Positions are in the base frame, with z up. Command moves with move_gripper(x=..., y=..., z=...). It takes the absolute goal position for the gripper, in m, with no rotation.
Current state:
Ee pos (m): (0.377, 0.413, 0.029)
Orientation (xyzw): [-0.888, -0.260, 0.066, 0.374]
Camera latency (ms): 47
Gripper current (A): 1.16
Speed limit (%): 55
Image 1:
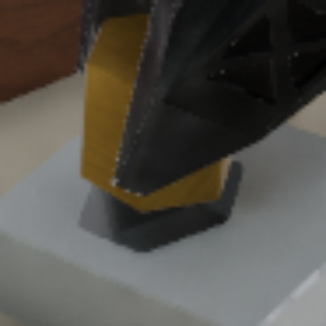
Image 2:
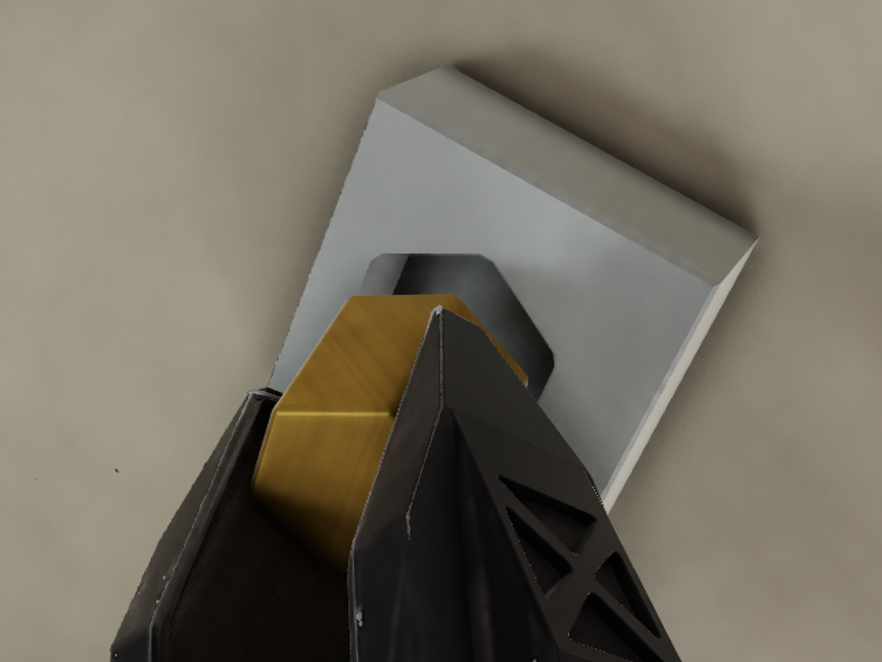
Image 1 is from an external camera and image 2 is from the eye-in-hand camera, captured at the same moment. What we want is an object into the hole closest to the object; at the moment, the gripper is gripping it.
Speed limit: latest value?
55%

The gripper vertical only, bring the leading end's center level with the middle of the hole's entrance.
move_gripper(x=0.377, y=0.413, z=0.024)
